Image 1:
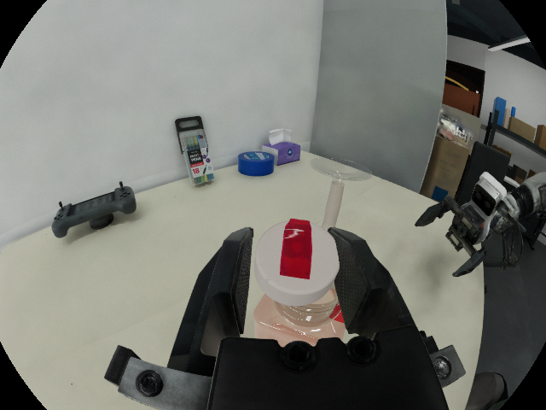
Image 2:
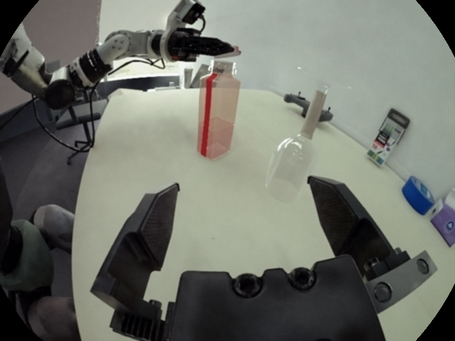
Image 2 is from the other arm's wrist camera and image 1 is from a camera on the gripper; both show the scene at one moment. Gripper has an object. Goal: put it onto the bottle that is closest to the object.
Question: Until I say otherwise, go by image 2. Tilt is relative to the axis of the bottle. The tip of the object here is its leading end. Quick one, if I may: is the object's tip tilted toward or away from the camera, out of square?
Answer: Toward
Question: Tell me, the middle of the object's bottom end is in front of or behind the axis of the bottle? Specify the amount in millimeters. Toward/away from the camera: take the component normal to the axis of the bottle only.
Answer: behind, 10 mm
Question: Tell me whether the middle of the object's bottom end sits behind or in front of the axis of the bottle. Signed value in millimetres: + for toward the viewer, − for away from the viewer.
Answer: -10
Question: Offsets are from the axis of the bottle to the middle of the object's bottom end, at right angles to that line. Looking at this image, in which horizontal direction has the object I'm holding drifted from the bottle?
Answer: To the right.
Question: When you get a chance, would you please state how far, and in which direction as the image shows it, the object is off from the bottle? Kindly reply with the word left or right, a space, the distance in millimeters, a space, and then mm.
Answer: right 4 mm
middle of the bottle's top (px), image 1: (313, 278)
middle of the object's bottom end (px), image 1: (295, 267)
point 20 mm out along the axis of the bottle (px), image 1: (321, 249)
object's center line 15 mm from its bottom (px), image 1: (299, 251)
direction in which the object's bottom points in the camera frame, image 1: [-0.02, 0.68, 0.73]
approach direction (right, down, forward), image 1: [-0.05, 0.87, 0.50]
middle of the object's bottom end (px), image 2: (226, 56)
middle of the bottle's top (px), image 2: (223, 61)
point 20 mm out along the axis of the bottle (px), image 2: (225, 48)
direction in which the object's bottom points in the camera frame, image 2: [0.14, 0.84, 0.52]
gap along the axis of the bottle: 8 mm
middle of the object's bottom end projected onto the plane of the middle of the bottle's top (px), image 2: (226, 61)
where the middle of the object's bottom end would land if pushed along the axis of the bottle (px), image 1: (293, 277)
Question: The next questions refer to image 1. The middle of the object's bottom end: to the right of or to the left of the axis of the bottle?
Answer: left
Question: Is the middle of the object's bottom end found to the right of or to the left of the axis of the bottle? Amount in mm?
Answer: left, 10 mm
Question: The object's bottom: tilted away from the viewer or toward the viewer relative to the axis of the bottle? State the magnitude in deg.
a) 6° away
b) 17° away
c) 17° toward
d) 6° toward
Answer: b
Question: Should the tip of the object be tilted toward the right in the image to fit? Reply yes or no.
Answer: yes
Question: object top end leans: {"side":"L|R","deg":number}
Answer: {"side":"R","deg":3}
